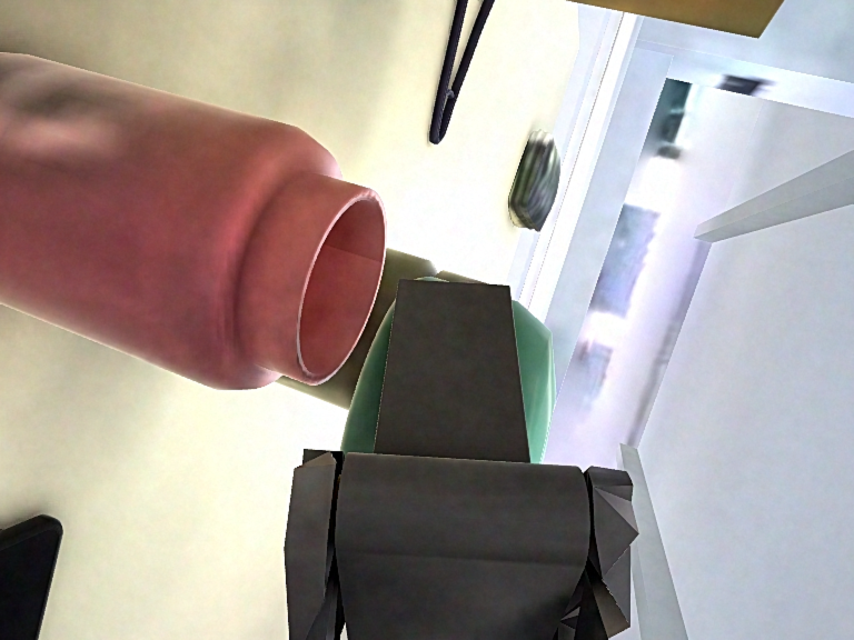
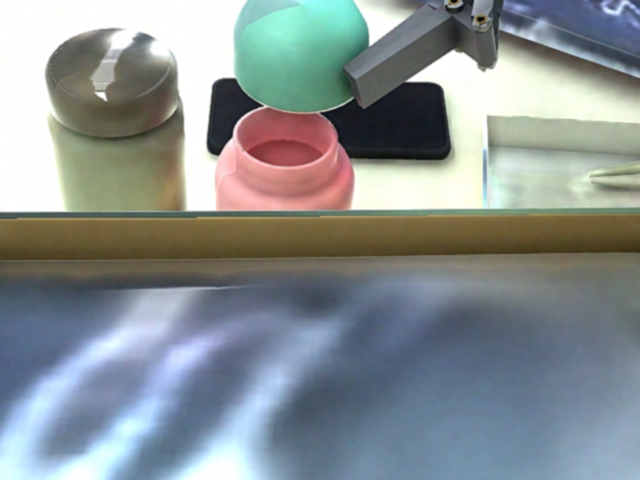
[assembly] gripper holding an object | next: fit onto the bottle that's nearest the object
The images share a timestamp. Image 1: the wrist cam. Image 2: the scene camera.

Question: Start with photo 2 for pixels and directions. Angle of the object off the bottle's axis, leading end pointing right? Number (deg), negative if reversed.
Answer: 1
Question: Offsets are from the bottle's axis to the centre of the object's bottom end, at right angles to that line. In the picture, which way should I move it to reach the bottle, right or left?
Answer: left
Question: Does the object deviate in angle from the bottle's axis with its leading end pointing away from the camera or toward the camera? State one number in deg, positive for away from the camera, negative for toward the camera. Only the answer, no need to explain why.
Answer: 4
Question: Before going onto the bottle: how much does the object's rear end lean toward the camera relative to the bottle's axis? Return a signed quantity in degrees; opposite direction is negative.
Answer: 4
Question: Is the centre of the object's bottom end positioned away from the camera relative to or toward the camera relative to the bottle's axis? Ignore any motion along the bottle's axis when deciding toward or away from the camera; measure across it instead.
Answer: Away
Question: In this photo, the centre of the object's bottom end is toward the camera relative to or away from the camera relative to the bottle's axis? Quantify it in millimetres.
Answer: Away, 26 mm
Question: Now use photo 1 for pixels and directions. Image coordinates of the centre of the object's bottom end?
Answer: [391, 410]
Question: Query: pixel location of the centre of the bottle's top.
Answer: [345, 289]
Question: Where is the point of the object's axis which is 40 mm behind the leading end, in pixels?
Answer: [541, 455]
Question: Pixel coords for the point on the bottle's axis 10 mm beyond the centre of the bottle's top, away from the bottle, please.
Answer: [378, 300]
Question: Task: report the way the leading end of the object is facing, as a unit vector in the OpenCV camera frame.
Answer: [-0.94, -0.24, 0.23]
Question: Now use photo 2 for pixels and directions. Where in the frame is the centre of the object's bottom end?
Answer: [300, 69]
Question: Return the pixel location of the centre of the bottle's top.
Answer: [285, 136]
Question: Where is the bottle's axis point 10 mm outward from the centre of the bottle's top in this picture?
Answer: [285, 120]
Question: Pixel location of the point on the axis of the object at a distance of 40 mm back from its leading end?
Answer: [301, 6]
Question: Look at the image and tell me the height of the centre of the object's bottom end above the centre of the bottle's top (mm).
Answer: 25 mm
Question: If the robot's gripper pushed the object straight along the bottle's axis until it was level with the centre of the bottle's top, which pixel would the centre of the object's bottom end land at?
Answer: [299, 107]
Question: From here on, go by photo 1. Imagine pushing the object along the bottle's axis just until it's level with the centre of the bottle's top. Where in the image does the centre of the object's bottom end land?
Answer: [309, 379]
